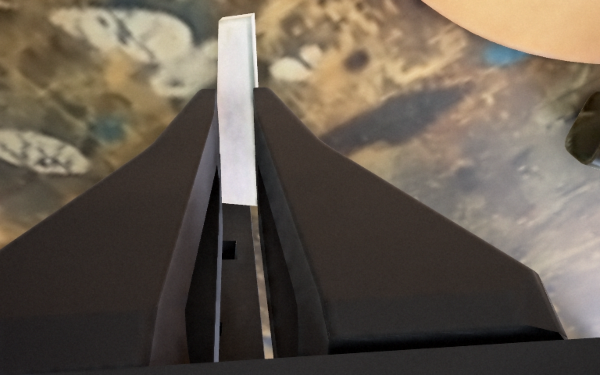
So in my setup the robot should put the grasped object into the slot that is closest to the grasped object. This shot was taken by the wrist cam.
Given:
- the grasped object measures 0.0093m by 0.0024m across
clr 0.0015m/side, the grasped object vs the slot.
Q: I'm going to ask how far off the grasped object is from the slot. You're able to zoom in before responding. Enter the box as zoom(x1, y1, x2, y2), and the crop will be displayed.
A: zoom(80, 60, 360, 340)
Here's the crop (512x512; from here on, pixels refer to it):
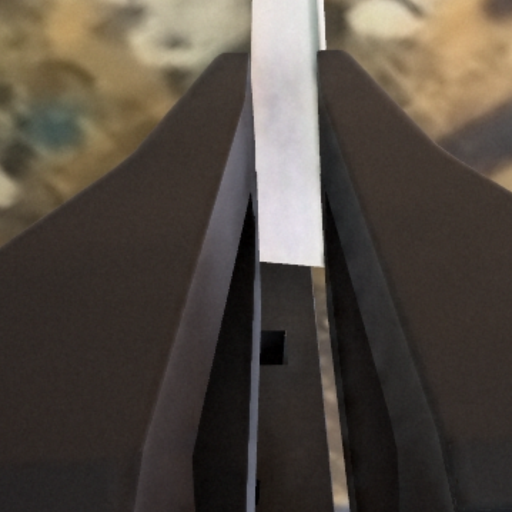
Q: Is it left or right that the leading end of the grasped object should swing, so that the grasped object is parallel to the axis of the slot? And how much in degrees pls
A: left, 5°
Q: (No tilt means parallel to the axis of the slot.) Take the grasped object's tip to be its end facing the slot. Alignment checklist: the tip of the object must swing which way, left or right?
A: left
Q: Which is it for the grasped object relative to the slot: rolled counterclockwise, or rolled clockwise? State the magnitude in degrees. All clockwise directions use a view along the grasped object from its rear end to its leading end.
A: clockwise, 19°
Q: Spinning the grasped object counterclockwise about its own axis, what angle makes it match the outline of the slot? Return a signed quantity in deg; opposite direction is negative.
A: +19
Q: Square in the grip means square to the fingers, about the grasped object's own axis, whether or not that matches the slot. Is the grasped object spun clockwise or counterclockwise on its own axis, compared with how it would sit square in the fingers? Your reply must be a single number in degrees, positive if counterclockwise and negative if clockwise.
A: -16
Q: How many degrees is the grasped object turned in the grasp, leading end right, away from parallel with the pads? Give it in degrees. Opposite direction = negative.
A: -1
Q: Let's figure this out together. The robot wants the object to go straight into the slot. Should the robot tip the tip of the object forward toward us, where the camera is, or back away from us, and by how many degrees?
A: Back away from us, 13 degrees.
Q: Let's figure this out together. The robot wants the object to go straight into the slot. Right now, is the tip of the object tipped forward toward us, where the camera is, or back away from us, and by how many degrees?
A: Forward toward us, 13 degrees.
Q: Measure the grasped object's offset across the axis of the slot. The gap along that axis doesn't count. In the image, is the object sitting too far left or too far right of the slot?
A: Right
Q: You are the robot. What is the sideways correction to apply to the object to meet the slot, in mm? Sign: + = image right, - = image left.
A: -5.8 mm
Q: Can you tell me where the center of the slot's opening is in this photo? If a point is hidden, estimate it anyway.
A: (233, 348)
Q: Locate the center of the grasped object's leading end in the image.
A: (291, 259)
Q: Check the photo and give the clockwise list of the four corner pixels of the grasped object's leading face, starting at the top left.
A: (254, 249), (336, 259), (330, 270), (247, 260)
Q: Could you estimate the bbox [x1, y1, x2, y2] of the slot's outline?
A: [180, 330, 287, 366]
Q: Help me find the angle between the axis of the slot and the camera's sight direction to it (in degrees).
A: 42°
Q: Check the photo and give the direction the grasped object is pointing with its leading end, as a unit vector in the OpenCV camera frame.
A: [-0.03, 0.87, 0.50]
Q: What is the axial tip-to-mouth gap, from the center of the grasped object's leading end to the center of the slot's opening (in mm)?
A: 15.1 mm
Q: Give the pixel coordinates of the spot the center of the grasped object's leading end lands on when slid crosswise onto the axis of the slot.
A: (238, 254)
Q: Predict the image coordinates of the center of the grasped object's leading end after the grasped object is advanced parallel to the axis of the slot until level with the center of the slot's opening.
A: (284, 352)
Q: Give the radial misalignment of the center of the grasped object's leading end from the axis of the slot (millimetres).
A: 5.8 mm
